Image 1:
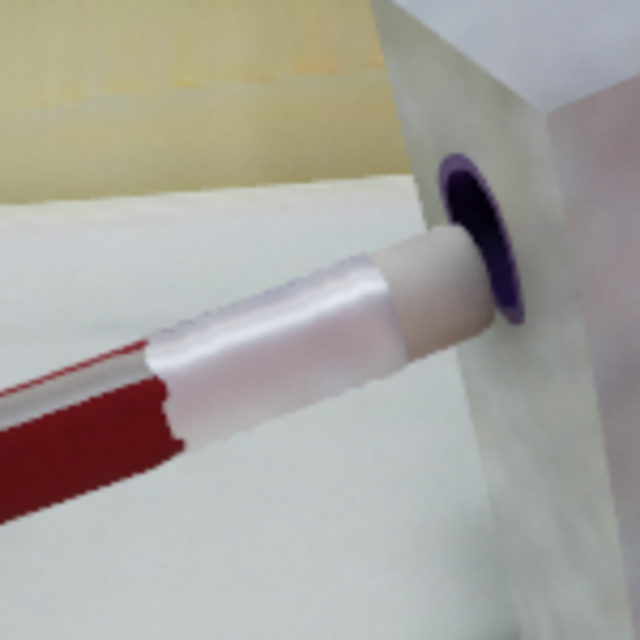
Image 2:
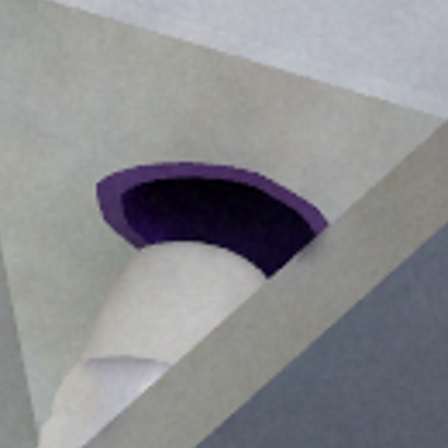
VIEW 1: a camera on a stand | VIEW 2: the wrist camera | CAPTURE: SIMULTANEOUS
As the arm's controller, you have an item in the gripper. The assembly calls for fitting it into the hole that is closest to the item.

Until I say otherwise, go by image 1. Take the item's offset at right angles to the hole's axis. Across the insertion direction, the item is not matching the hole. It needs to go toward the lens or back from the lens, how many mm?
Toward the lens, 2.0 mm.
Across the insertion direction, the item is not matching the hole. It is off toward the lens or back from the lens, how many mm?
Back from the lens, 2.0 mm.
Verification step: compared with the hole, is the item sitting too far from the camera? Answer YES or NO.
YES
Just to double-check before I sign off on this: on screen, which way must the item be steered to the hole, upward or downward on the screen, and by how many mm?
Upward, 1.7 mm
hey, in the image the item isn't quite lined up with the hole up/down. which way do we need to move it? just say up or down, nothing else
up
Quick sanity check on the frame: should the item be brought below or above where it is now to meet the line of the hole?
Above
